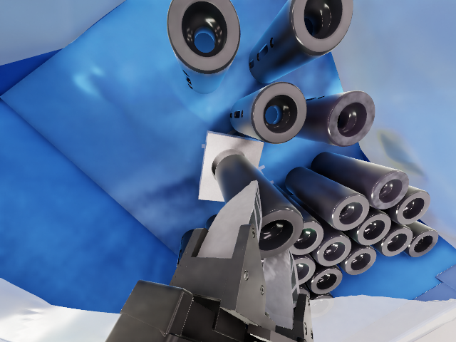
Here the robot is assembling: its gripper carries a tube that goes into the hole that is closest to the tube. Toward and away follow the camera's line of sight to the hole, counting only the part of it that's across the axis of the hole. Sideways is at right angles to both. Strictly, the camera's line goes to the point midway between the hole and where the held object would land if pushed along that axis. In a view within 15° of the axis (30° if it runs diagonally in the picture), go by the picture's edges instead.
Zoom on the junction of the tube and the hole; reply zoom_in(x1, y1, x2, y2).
zoom_in(170, 100, 320, 250)
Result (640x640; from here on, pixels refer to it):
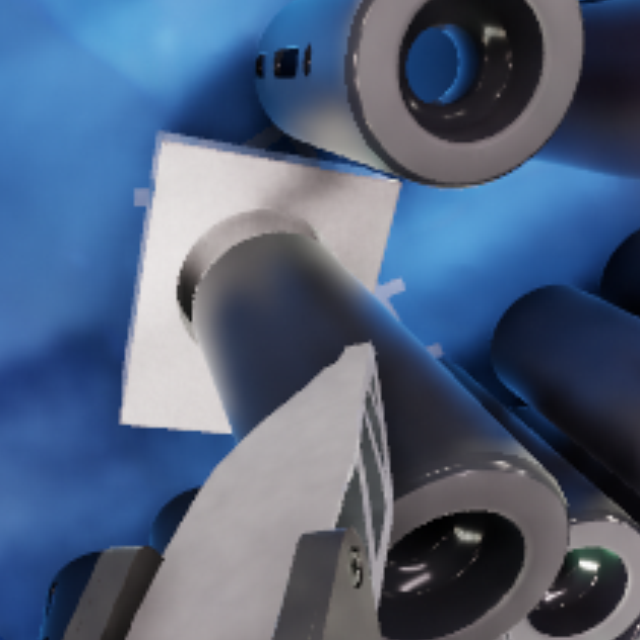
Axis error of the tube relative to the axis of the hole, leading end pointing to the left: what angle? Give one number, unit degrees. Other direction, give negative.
1
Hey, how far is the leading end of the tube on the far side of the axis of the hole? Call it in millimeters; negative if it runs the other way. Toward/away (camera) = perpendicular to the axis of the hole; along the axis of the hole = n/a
3.3
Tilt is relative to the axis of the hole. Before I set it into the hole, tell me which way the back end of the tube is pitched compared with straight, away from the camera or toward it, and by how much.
Away from the camera by 9°
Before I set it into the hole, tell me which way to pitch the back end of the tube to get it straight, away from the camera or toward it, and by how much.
Toward the camera by 9°
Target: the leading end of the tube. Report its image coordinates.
x=271, y=306
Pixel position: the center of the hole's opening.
x=260, y=292
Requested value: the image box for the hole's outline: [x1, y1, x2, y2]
[176, 209, 341, 369]
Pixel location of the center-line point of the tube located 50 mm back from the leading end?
x=325, y=391
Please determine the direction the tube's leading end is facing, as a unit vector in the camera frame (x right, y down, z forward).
[-0.24, -0.43, 0.87]
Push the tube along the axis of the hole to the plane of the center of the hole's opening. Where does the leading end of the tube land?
x=266, y=299
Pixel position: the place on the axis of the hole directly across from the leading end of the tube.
x=265, y=299
